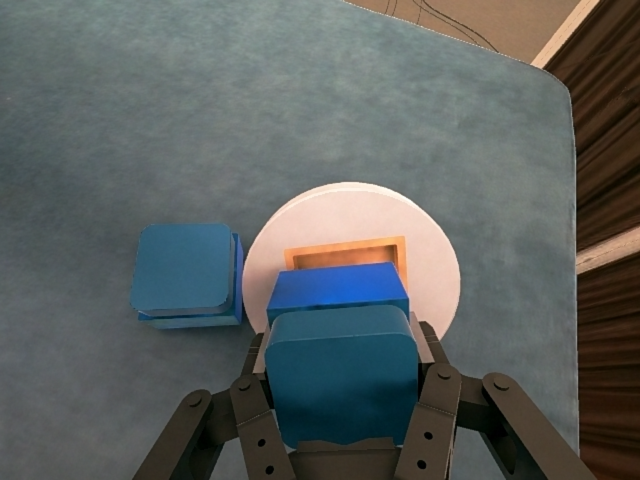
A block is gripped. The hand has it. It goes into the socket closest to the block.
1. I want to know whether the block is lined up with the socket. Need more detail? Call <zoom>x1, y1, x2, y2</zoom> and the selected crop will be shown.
<zoom>190, 180, 450, 440</zoom>
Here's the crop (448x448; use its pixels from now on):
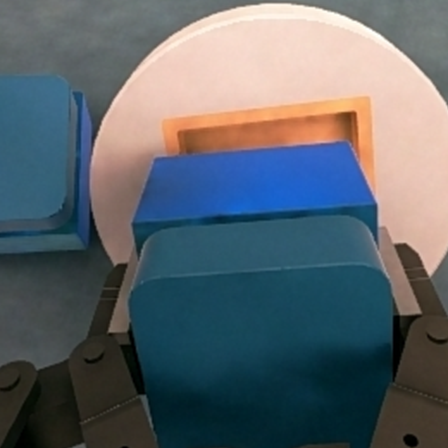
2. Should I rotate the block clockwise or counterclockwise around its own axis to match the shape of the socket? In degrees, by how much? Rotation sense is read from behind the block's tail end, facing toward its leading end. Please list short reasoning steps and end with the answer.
Across its leading end, its midline runs from (167, 240) to (353, 226)
Matched to the socket, that would run from (167, 242) to (353, 224)
So it's rolled about 1° clockwise
Answer: counterclockwise, 1 degree
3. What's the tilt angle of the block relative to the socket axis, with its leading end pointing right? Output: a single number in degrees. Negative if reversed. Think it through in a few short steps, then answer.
Leading end at (259, 233)
50 mm back along its center line: (264, 349)
If it were straight, that would be at (263, 346)
The difference has a component of 0.7 px right
At about 4.06 px/mm, that's 0.7 / 4.06 = 0.2 mm
Its tail end leans asin(0.2 / 50) = 0° that way
Answer: 0
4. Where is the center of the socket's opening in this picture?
(274, 200)
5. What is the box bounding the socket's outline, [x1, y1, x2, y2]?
[176, 110, 366, 279]
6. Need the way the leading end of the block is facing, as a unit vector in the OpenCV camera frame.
[0.03, -0.35, 0.94]
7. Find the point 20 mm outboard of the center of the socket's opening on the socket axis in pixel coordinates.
(277, 230)
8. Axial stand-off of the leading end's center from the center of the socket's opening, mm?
20.6 mm
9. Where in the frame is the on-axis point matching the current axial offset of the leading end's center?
(277, 231)
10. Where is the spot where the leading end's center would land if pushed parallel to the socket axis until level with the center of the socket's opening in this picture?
(257, 202)
